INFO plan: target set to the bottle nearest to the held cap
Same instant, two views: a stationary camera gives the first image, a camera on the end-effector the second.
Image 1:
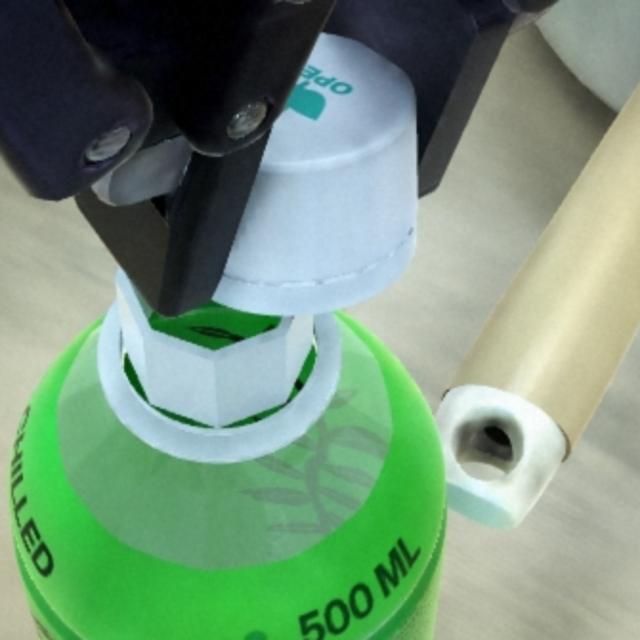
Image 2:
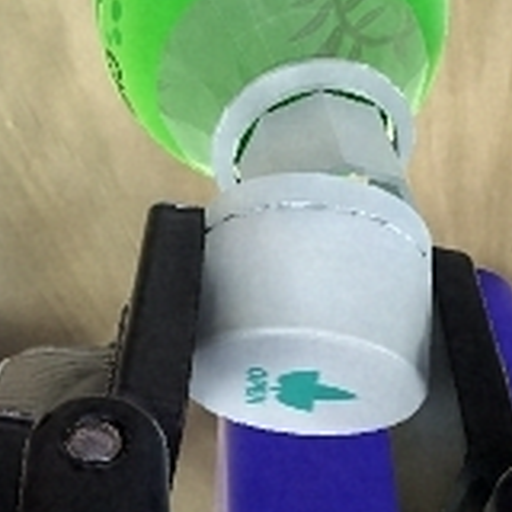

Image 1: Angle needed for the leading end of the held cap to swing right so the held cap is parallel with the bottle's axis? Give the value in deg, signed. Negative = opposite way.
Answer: -1
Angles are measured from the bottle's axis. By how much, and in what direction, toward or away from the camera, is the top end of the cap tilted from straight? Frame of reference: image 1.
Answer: 21° away from the camera
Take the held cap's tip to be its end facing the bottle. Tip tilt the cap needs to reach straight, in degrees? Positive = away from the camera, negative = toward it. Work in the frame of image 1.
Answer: +21°
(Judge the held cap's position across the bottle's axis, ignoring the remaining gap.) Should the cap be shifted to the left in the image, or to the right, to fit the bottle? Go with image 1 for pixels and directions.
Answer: It should be shifted to the left.
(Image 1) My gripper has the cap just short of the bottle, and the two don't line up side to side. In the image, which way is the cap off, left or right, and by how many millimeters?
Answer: Right, 9 mm
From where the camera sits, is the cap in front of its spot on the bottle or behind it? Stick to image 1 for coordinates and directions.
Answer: in front
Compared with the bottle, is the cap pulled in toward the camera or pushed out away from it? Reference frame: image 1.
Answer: Pulled in
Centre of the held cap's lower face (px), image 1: (291, 241)
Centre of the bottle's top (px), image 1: (215, 275)
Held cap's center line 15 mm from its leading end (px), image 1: (288, 136)
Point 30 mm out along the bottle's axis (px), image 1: (207, 130)
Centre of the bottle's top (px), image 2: (337, 231)
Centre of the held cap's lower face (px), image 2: (313, 240)
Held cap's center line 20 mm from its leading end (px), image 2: (300, 385)
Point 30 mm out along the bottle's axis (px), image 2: (387, 400)
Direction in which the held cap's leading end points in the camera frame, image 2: [0.10, -0.85, 0.52]
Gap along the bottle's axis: 10 mm
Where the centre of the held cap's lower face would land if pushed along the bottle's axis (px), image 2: (300, 192)
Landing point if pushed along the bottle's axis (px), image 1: (291, 284)
